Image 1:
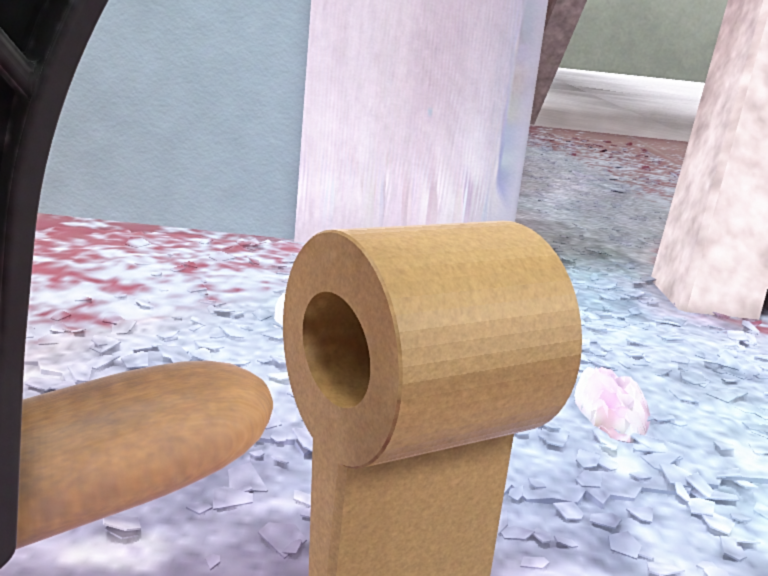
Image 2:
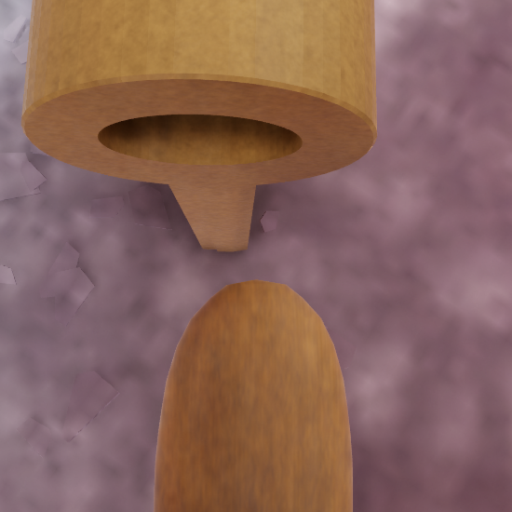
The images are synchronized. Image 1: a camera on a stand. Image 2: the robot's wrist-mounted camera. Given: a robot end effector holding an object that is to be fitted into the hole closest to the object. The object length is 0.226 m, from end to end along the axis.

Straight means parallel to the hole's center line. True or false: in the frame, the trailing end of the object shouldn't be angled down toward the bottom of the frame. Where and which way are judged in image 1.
True

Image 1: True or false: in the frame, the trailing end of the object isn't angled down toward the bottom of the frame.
False

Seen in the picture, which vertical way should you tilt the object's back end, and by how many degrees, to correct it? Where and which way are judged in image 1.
Up, 8°

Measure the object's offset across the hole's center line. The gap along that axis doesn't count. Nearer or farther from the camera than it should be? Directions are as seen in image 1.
nearer

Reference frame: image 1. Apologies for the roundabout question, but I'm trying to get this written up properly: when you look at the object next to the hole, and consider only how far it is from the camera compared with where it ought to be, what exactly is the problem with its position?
It's too close to the camera

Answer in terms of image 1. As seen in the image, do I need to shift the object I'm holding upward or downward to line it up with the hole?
upward

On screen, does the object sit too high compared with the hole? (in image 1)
No

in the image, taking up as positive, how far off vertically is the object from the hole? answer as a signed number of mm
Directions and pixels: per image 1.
-7.3 mm

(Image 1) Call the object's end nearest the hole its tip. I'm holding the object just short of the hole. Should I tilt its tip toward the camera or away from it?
Away from the camera.
